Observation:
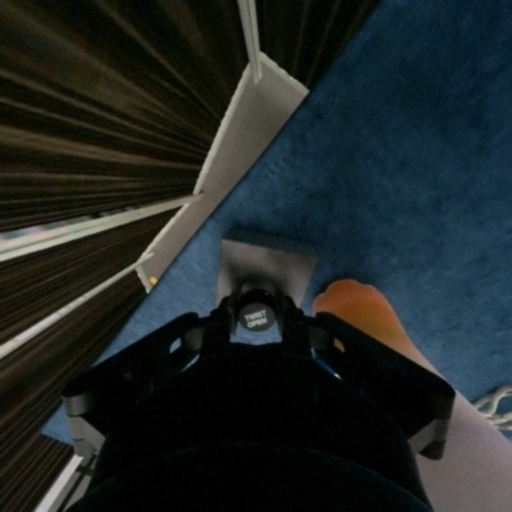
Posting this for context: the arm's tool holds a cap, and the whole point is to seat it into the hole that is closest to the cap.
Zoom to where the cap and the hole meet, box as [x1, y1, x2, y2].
[210, 230, 310, 330]
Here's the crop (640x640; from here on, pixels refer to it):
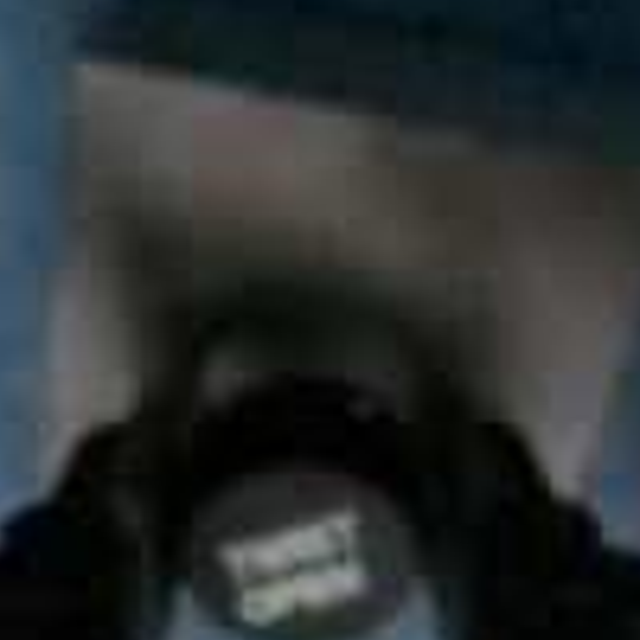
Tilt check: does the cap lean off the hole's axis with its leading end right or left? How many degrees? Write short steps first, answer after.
Leading end at (303, 476)
10 mm back along its center line: (303, 526)
If it were straight, that would be at (297, 529)
The difference has a component of 5.3 px right
At about 7.69 px/mm, that's 5.3 / 7.69 = 0.7 mm
Its tail end leans asin(0.7 / 10) = 4° that way, so its leading end points left
Answer: Left, 4 degrees
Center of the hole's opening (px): (308, 417)
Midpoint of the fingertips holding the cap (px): (303, 469)
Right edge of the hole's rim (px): (427, 432)
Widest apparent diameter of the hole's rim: 237 px
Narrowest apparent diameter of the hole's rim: 189 px
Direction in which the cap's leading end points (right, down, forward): [0.01, -0.38, 0.92]
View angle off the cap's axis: 39 degrees
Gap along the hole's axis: 12.6 mm
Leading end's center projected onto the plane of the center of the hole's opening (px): (310, 418)
